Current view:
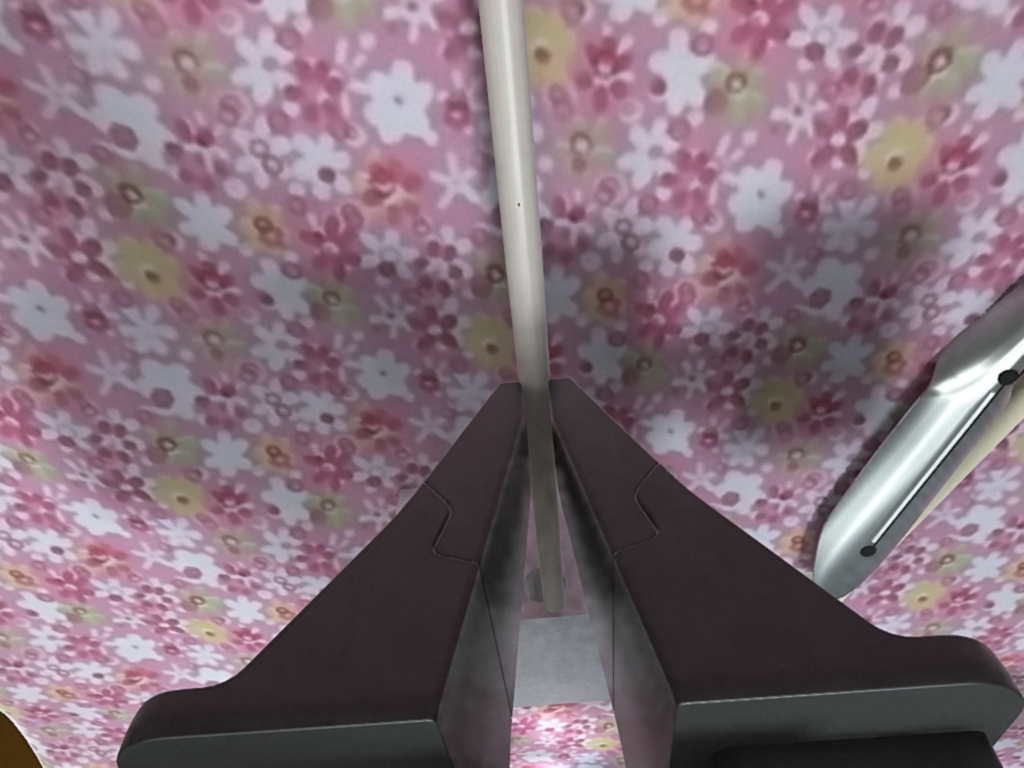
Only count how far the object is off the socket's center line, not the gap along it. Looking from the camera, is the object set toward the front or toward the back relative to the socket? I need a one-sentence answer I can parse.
It is set toward the front.

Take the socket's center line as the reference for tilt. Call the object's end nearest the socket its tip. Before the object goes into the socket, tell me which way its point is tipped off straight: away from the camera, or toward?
Toward

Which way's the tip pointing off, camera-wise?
Toward the camera.

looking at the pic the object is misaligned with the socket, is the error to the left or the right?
to the right

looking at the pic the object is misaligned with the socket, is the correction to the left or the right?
to the left
